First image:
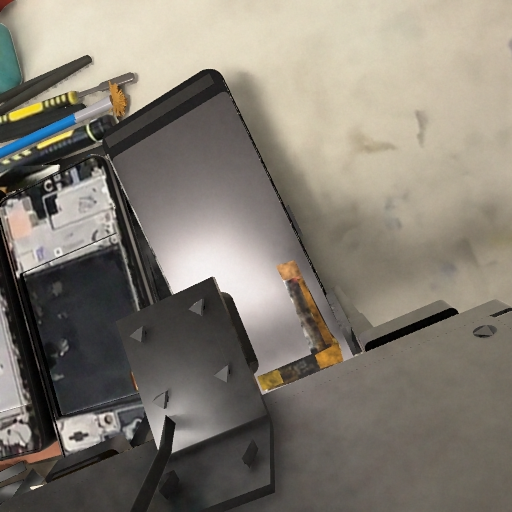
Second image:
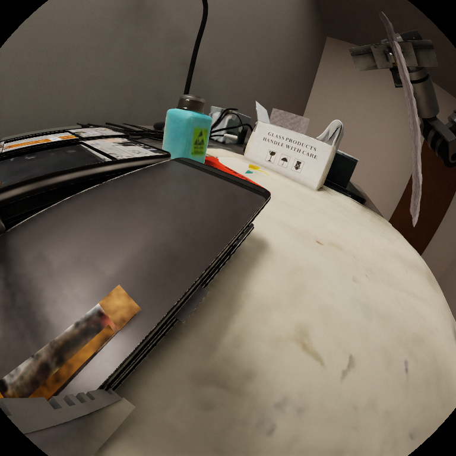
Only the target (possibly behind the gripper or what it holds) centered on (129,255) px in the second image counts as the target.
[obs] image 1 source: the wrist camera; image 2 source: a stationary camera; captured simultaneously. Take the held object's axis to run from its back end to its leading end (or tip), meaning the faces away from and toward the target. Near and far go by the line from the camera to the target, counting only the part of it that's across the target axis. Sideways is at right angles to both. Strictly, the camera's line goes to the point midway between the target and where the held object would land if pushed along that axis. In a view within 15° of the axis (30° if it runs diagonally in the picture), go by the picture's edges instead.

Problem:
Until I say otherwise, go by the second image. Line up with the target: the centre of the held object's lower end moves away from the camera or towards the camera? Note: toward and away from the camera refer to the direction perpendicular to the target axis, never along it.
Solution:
Towards
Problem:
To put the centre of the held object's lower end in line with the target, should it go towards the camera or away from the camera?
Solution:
Towards
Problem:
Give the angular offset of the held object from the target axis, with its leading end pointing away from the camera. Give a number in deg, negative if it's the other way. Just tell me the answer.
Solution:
4
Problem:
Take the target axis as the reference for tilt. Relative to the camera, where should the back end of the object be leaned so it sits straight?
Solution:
Away from the camera
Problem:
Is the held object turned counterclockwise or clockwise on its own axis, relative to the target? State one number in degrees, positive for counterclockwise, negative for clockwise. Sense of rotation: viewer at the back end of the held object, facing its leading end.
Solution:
-1
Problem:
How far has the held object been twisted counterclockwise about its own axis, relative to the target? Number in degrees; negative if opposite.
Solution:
-1
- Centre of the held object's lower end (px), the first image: (222, 244)
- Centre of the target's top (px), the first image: (236, 245)
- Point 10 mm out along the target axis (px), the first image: (230, 245)
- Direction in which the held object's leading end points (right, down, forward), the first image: [0.21, -0.08, 0.97]
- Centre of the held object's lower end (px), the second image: (127, 228)
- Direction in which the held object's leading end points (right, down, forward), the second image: [-0.22, 0.79, 0.58]
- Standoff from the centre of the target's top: 10.7 mm
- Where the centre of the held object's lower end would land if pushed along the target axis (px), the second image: (128, 249)
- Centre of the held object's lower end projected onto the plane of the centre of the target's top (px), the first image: (229, 245)
